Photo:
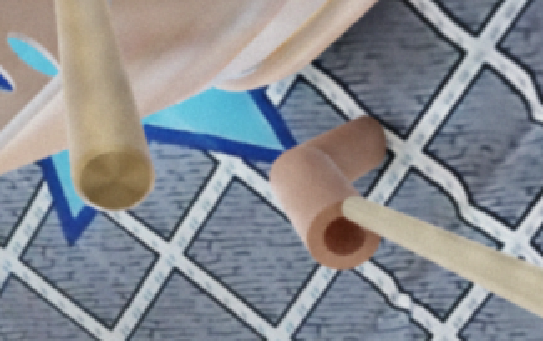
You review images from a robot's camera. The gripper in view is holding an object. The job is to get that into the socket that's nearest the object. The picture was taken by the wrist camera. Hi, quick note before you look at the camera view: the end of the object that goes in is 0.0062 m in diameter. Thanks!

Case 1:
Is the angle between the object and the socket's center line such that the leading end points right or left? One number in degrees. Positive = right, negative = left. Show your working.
Leading end at [352, 207]
50 mm back along its center line: [441, 247]
If it were straight, that would be at [418, 290]
The difference has a component of 28.6 px right
At about 5.3 px/mm, that's 28.6 / 5.3 = 5.4 mm
Its rear end leans asin(5.4 / 50) = 6° that way, so its leading end points left
Answer: -6

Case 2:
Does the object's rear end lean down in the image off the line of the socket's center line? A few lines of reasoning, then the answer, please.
Leading end at [352, 207]
50 mm back along its center line: [441, 247]
If it were straight, that would be at [418, 290]
The difference has a component of 36.0 px up in the image
At about 4.87 px/mm, that's 36.0 / 4.87 = 7.4 mm
Its rear end leans asin(7.4 / 50) = 9° that way, so its leading end points down in the image
Answer: No

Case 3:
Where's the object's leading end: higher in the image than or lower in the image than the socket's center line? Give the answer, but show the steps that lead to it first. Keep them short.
Leading end at [352, 207], socket at [345, 235]
Gap along the axis ≈ 0.9 mm
Pushed straight in, it lands at [351, 206]
Its miss has a component of 28.2 px up in the image
Scale that way ≈ 4.08 px/mm
Offset = 28.2 / 4.08 = 6.9 mm
Answer: Higher

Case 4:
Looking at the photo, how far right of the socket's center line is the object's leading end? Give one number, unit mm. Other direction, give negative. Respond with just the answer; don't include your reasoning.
2.2
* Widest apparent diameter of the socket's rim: 44 px
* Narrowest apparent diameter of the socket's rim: 38 px
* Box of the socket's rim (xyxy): [323, 215, 366, 255]
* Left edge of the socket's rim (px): [323, 240]
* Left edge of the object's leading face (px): [340, 209]
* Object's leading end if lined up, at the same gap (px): [346, 237]
